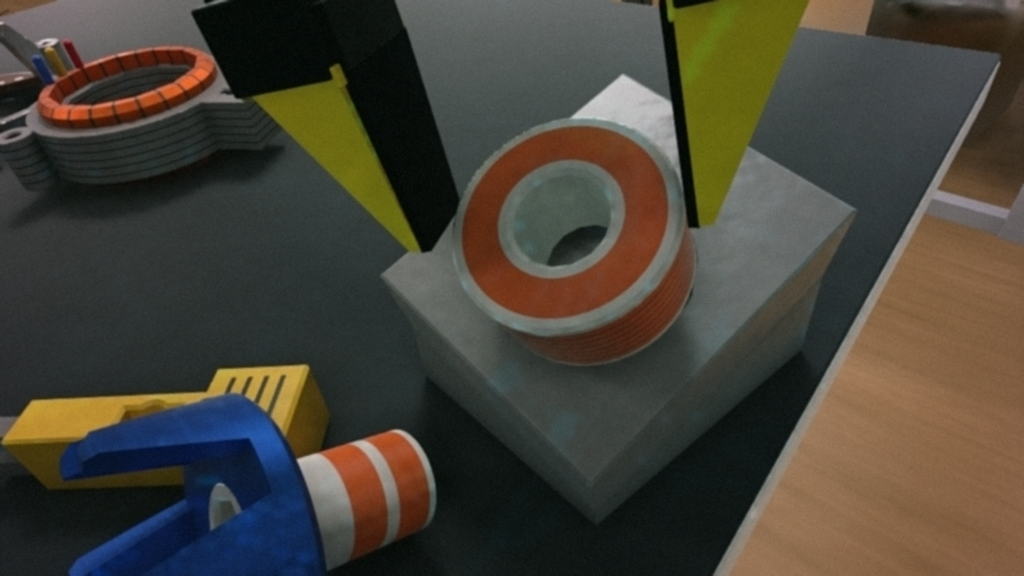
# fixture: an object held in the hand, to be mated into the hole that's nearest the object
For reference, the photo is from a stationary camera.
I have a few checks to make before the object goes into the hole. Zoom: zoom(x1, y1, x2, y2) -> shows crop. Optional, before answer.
zoom(380, 156, 800, 576)
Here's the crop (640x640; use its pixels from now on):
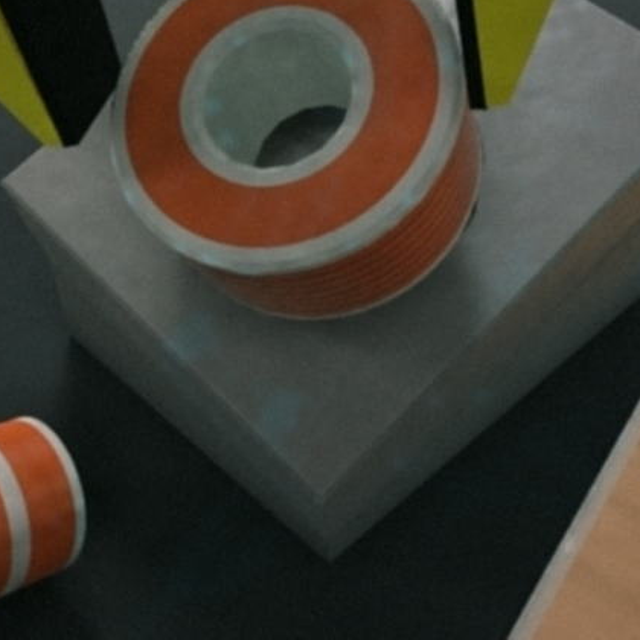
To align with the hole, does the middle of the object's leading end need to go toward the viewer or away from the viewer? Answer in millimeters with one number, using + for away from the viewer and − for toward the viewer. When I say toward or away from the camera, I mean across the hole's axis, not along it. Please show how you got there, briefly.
Leading end at [319, 168], hole at [322, 158]
Gap along the axis ≈ 8.9 mm
Pushed straight in, it lands at [322, 198]
Its miss has a component of 40.8 px toward the viewer
Scale that way ≈ 5.74 px/mm
Offset = 40.8 / 5.74 = 7.1 mm
Answer: 7.1
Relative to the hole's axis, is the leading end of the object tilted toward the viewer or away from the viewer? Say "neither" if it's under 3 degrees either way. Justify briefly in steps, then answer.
Leading end at [319, 168]
20 mm back along its center line: [281, 105]
If it were straight, that would be at [312, 85]
The difference has a component of 14.8 px toward the viewer
At about 6.69 px/mm, that's 14.8 / 6.69 = 2.2 mm
Its back end leans asin(2.2 / 20) = 6° that way, so its leading end points away from the viewer
Answer: Away
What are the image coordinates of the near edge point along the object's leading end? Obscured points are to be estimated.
[336, 319]
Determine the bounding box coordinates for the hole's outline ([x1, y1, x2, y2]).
[167, 34, 484, 303]
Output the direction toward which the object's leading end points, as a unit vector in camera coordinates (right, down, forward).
[0.35, 0.36, 0.87]
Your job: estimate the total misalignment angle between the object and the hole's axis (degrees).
13 degrees
